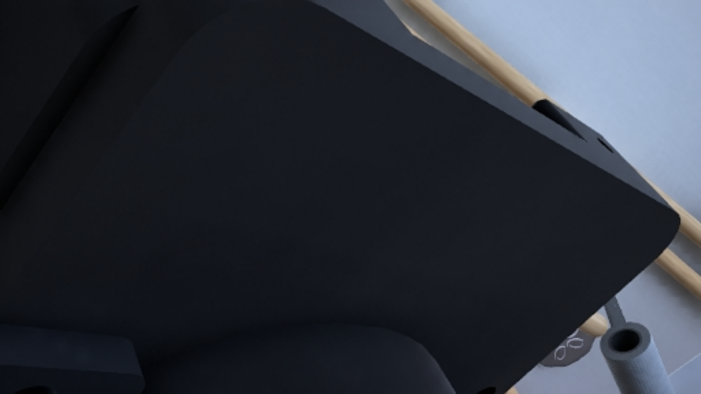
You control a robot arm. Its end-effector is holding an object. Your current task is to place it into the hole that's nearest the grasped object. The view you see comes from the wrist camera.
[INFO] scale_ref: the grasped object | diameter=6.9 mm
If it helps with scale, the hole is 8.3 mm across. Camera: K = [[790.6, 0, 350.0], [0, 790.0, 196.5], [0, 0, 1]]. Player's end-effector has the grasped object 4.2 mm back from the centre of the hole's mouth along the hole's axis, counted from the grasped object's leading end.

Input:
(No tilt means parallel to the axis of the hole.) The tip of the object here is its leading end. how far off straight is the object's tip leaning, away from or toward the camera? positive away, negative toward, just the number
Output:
+13°
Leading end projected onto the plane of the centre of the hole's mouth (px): [603, 336]
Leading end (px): [599, 327]

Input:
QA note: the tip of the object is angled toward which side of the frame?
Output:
Right

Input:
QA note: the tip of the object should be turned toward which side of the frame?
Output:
Left
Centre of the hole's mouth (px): [624, 340]

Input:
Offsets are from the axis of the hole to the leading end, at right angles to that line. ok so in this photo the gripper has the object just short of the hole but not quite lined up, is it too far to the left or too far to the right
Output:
too far to the left
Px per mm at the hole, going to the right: 3.5
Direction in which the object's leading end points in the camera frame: [0.74, 0.43, 0.52]
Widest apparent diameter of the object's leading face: 23 px
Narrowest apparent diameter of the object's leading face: 19 px
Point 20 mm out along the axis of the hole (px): [604, 293]

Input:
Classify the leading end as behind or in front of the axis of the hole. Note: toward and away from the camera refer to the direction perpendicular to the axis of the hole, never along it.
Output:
Behind

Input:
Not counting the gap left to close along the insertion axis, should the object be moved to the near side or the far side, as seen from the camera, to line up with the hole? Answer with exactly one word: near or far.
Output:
near
